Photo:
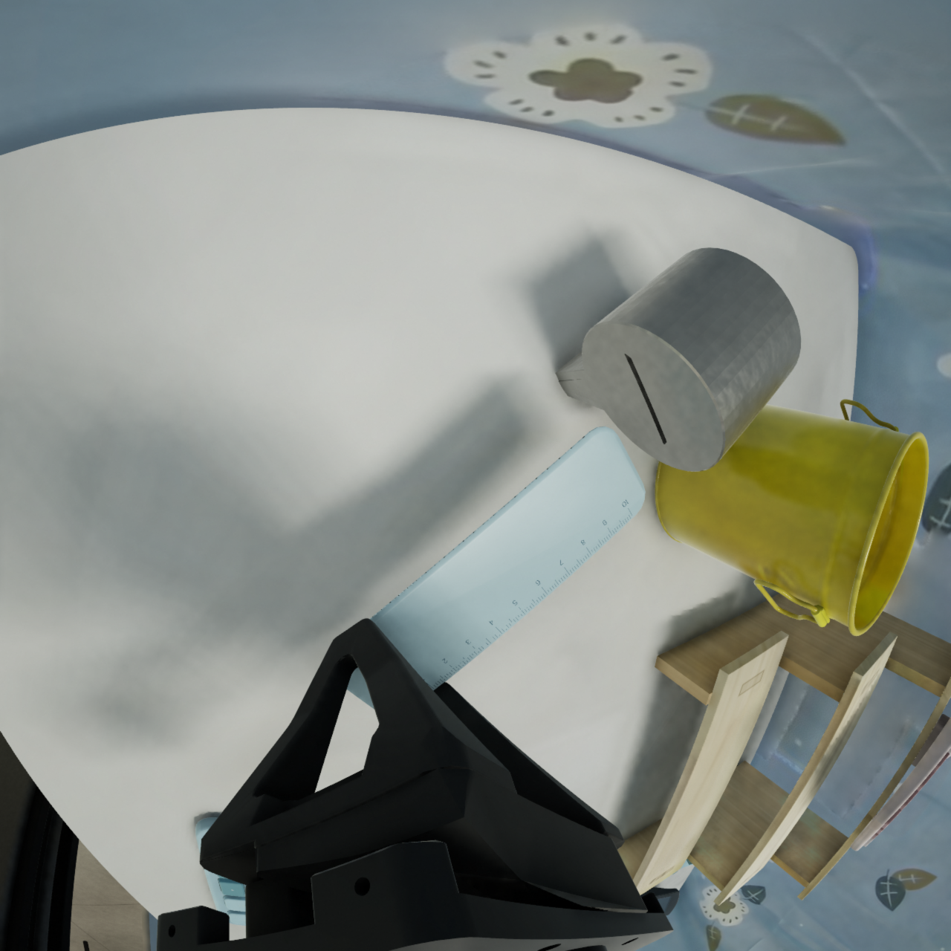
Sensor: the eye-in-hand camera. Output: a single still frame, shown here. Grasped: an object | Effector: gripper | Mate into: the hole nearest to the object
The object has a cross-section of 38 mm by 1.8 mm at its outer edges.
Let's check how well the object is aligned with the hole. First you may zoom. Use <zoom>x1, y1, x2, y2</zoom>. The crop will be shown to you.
<zoom>330, 200, 820, 690</zoom>
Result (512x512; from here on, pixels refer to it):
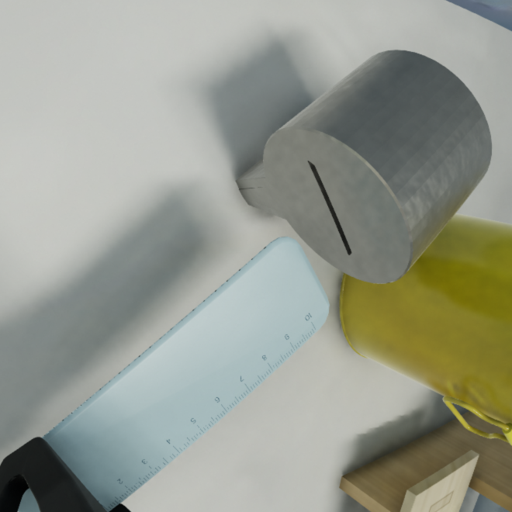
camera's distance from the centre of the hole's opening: 17.1 cm
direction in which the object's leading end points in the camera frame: [0.76, -0.64, 0.11]
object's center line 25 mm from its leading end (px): (259, 323)
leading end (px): (315, 272)
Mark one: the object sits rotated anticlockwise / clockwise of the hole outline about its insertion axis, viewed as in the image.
anticlockwise
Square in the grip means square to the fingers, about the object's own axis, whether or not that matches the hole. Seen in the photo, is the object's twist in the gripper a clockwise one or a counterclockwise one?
It's a counterclockwise twist.
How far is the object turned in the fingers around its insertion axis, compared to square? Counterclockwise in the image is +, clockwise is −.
2°
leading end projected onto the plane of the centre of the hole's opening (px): (349, 238)
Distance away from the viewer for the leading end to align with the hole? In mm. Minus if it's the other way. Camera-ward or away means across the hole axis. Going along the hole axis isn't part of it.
-4.6
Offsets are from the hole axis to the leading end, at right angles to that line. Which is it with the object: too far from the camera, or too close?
Too far from the camera, 4.6 mm.
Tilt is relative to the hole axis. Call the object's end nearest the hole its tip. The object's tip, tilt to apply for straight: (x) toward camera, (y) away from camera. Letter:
y
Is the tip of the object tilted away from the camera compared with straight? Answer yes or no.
no
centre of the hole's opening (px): (332, 210)
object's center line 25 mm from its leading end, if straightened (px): (262, 324)
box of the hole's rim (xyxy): [309, 160, 351, 255]
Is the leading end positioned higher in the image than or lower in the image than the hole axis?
lower
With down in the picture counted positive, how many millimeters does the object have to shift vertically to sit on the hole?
-10.6 mm
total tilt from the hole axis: 4°
